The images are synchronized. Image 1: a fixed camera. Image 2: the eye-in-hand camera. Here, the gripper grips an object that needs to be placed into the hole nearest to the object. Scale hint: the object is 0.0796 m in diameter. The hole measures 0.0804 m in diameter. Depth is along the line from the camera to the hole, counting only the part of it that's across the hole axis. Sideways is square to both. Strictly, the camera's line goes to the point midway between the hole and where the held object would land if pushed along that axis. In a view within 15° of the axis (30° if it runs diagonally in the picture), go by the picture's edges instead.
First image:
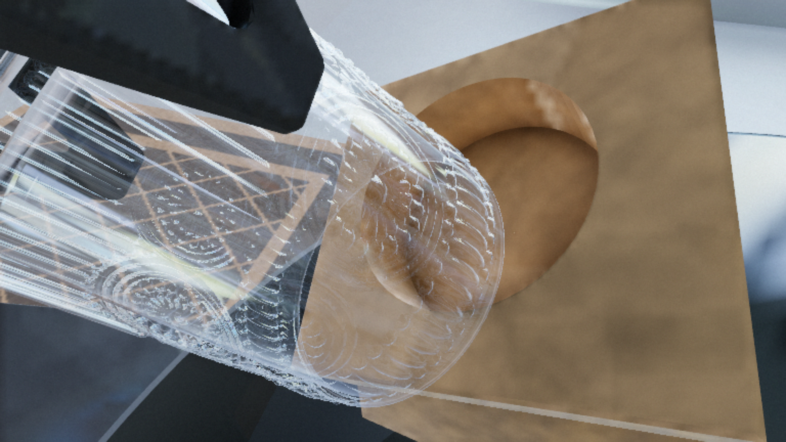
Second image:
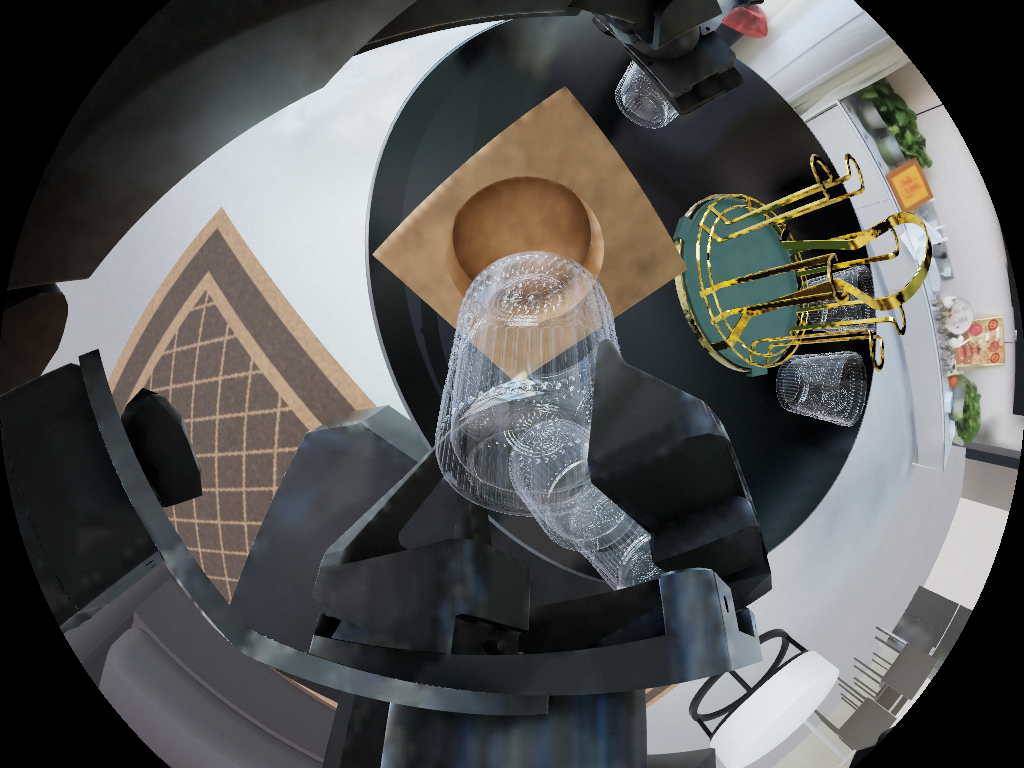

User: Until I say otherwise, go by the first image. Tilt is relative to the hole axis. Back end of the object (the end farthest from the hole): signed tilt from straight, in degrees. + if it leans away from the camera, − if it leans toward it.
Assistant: 5°
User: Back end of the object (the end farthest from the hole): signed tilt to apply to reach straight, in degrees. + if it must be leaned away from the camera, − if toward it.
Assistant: -5°
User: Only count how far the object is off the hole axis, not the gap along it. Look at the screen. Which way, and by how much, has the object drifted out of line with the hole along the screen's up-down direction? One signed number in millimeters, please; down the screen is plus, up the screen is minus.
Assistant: +34.3 mm
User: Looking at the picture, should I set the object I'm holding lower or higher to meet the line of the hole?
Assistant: higher
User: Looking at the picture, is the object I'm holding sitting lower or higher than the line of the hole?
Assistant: lower
